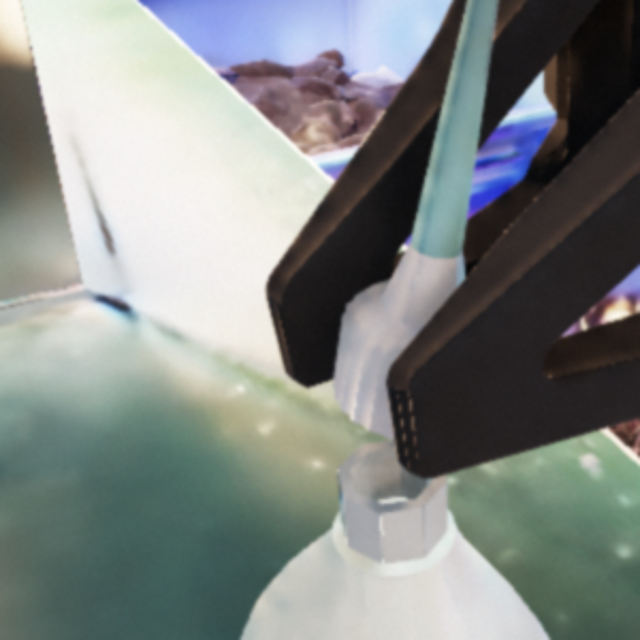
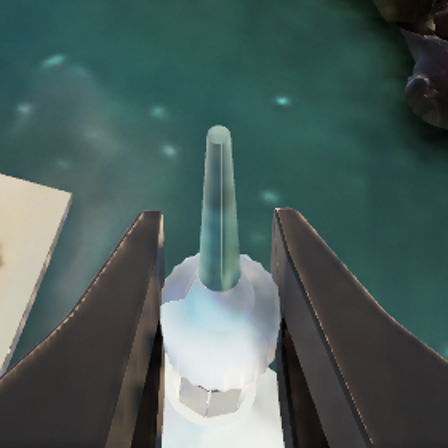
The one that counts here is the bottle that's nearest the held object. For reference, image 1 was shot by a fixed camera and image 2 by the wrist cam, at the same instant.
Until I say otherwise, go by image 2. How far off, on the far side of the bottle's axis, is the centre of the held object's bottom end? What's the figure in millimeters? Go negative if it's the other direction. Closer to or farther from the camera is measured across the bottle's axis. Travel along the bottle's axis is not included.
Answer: -2.5

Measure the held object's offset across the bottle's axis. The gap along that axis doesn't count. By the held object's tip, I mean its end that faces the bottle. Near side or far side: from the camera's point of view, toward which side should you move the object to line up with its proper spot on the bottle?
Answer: Far side

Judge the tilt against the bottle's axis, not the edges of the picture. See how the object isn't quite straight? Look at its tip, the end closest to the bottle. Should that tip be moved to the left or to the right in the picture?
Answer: Left

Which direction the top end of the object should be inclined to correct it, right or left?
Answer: It should be inclined to the right.

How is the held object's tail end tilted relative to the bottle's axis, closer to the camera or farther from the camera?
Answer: closer

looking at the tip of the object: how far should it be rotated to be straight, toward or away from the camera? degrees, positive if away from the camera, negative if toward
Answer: -9.3°
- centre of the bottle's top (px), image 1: (391, 474)
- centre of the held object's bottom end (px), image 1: (407, 397)
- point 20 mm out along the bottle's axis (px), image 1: (385, 324)
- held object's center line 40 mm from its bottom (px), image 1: (477, 29)
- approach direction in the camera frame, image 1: [0.04, 0.85, 0.53]
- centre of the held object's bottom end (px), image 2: (220, 334)
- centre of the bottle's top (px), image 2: (215, 354)
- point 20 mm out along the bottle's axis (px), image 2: (229, 275)
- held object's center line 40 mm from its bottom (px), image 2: (218, 173)
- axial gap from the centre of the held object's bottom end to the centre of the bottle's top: 9.6 mm
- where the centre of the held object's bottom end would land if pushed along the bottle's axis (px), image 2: (213, 369)
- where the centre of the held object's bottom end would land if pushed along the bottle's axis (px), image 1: (409, 465)
